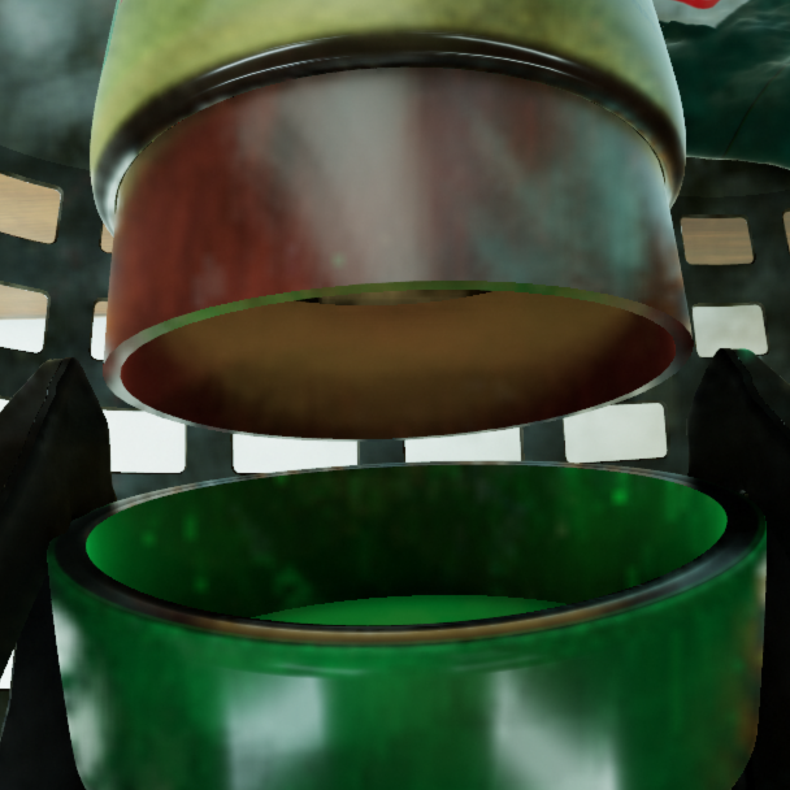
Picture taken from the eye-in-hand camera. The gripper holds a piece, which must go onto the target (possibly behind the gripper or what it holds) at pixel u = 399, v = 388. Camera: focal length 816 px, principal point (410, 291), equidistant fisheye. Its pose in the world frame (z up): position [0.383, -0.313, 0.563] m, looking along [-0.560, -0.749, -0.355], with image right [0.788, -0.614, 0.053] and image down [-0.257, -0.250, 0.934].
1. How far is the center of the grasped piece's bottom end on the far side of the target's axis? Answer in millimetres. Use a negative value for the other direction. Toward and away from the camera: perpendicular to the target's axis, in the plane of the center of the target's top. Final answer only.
-2.4
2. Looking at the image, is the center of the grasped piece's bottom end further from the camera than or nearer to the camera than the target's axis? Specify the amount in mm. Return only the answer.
nearer, 2.4 mm
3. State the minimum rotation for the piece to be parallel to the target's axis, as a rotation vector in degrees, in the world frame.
[-14, 11, 0]
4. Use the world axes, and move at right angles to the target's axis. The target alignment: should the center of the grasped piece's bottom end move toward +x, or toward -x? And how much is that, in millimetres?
-x, 1.5 mm
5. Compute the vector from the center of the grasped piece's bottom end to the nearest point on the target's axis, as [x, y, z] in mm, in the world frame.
[-1.5, -1.9, 0.0]
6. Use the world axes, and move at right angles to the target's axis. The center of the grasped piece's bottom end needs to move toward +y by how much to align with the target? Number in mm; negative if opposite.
-1.9
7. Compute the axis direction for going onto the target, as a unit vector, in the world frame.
[0.00, 0.00, -1.00]
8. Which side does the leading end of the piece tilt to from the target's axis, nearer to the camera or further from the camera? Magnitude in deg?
nearer, 18 deg
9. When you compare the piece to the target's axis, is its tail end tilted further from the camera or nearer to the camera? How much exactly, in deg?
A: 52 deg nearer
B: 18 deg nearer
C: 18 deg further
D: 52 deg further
C
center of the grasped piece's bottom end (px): (405, 516)
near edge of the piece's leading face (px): (410, 645)
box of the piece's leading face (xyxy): [46, 460, 767, 645]
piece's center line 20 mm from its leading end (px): (414, 704)
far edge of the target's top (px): (402, 440)
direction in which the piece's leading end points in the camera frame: [-0.04, -1.00, 0.05]
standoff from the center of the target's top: 13.2 mm
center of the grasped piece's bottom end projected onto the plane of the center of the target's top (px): (398, 382)
